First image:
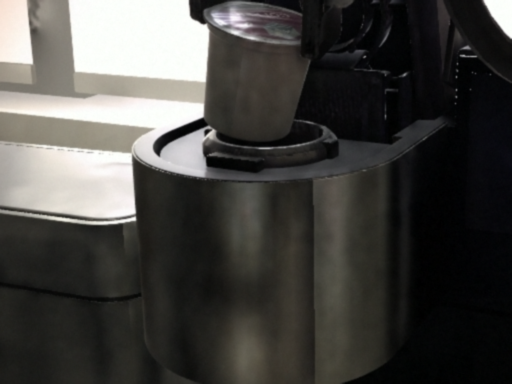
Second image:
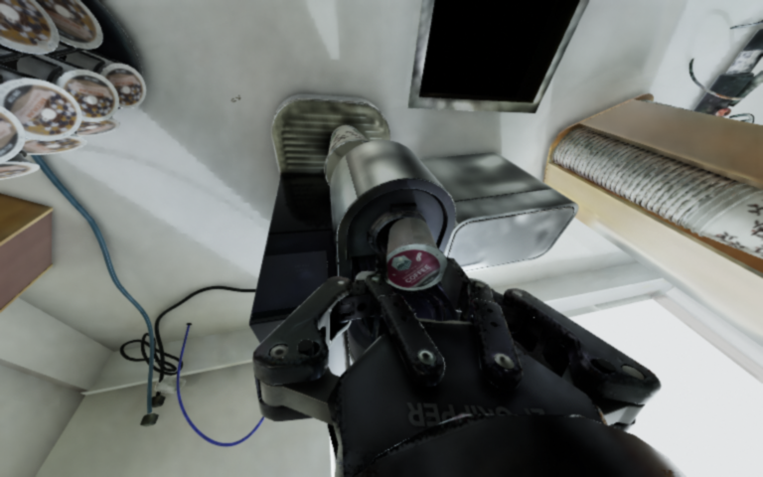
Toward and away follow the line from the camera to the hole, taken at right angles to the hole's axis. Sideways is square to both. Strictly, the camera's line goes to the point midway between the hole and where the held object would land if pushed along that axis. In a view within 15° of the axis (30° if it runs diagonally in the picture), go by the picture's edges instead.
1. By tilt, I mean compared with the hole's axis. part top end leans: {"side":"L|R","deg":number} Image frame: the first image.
{"side":"R","deg":11}

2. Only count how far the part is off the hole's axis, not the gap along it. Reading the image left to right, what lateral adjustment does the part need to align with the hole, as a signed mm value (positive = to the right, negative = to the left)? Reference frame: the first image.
+10 mm

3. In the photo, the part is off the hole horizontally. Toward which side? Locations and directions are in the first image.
The left side

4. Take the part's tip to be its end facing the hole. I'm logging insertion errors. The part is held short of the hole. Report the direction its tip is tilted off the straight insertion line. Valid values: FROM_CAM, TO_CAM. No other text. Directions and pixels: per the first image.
FROM_CAM

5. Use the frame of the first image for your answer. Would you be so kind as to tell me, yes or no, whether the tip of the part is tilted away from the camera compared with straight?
Yes

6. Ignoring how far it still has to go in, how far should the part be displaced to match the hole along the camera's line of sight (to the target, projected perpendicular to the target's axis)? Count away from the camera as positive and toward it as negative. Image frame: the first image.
+4 mm

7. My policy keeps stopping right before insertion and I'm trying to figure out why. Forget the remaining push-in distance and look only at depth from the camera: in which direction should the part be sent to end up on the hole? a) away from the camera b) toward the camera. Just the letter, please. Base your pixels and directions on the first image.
a

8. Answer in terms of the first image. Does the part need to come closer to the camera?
No.
